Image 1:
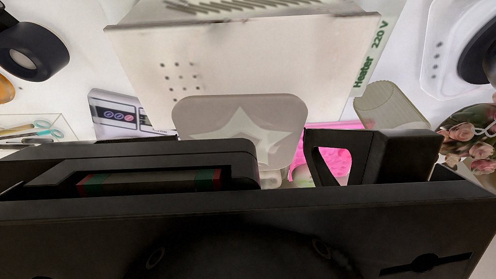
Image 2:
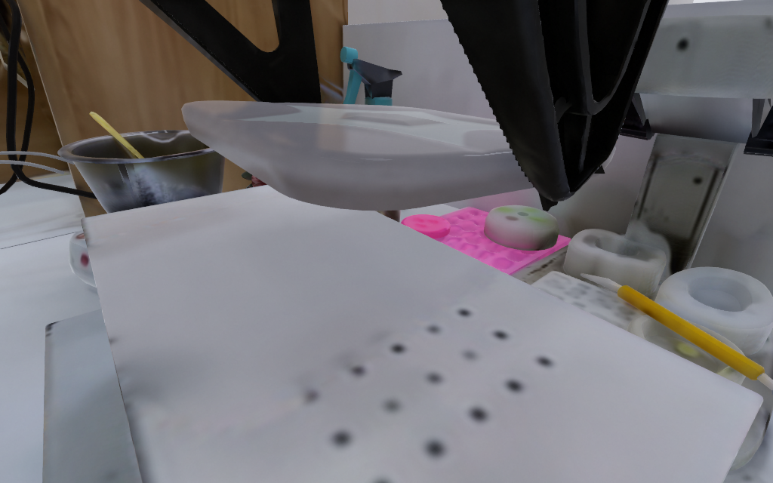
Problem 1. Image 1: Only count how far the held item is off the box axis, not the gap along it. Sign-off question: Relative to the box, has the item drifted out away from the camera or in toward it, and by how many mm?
Out away from the camera, 20.5 mm

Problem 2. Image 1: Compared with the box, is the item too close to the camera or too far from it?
Too far

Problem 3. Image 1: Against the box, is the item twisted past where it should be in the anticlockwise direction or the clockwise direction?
clockwise

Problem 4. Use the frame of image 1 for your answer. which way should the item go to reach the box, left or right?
right

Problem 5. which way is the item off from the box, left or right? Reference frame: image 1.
left

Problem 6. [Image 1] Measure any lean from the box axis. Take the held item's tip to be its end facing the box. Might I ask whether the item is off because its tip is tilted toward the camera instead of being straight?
Yes

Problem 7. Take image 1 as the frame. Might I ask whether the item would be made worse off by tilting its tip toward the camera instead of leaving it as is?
Yes
